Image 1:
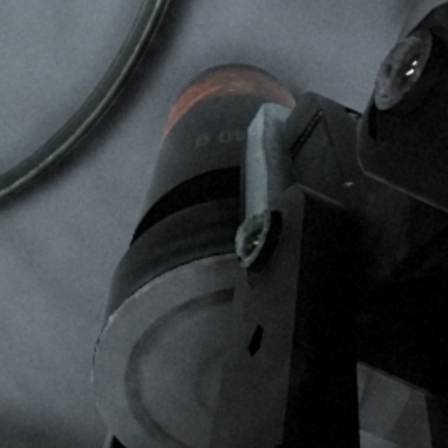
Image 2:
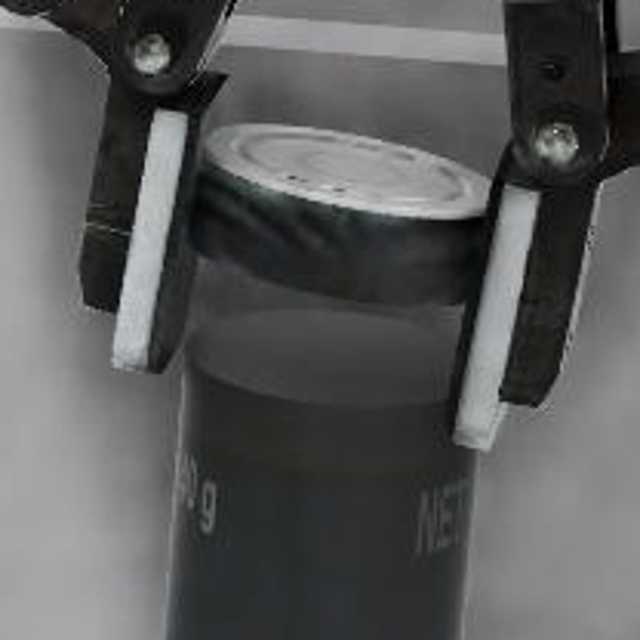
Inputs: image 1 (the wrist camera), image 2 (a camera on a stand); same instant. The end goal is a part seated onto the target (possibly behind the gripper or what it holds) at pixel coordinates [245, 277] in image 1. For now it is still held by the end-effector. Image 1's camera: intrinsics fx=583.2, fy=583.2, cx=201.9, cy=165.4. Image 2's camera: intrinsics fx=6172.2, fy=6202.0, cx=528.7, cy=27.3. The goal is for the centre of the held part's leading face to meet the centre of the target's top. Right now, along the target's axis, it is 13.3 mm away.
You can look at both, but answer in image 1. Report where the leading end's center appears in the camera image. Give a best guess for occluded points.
[245, 316]
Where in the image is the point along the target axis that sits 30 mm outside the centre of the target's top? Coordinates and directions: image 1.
[255, 411]
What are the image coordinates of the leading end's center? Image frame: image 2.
[333, 261]
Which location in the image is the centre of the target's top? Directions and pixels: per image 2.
[336, 357]
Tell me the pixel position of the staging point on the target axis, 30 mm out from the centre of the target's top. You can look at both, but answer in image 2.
[355, 138]
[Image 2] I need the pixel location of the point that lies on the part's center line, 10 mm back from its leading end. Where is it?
[347, 188]
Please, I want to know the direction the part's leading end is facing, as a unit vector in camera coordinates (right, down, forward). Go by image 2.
[-0.19, 0.96, 0.19]
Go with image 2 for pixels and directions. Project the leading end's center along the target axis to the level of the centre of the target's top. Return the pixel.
[325, 358]
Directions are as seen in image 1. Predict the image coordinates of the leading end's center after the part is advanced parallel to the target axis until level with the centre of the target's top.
[242, 268]
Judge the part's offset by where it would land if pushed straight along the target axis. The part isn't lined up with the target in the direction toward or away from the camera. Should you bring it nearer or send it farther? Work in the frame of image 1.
Farther
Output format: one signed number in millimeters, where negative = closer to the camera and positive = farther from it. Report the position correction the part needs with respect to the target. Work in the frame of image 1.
2
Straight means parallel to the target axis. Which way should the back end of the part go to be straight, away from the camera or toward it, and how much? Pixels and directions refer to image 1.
Toward the camera, 7.0 degrees.
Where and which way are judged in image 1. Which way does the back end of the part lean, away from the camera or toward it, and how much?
Away from the camera, 7.0 degrees.
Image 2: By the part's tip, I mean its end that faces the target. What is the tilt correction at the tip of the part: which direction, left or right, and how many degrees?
Right, 5.9°
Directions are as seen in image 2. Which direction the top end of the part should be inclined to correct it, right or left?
It should be inclined to the left.
